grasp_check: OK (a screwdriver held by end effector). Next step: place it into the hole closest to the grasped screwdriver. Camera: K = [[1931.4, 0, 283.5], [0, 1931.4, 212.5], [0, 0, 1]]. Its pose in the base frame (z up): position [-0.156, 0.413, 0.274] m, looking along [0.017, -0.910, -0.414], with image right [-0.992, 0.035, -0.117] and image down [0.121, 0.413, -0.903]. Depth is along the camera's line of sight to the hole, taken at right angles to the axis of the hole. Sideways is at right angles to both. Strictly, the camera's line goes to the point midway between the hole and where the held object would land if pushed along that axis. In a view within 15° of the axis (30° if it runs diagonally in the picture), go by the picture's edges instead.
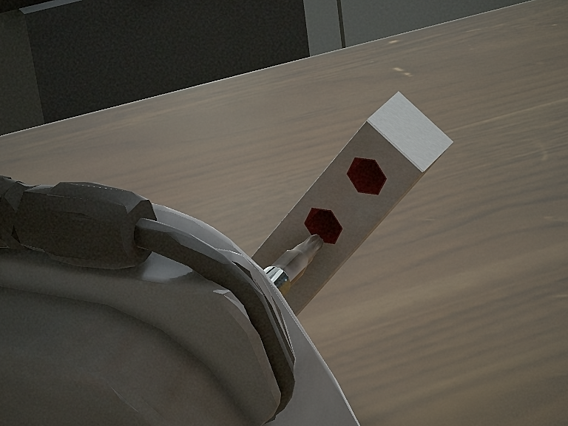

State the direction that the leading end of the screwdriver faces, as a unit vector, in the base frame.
[-0.49, -0.87, 0.00]
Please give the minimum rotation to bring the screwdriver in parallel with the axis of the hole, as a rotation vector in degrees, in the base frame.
[0, 0, 0]
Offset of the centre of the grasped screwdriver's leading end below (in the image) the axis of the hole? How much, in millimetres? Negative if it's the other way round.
1.7
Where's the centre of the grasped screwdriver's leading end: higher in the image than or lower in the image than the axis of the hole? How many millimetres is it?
Lower, 1.7 mm
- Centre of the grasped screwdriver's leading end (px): (318,239)
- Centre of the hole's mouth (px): (323,225)
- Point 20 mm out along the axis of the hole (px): (288,258)
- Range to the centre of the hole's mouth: 51.4 cm
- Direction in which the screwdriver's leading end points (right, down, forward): [0.46, -0.42, 0.78]
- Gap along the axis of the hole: 3.7 mm
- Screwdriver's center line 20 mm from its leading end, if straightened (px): (284,272)
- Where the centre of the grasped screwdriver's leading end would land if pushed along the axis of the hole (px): (325,233)
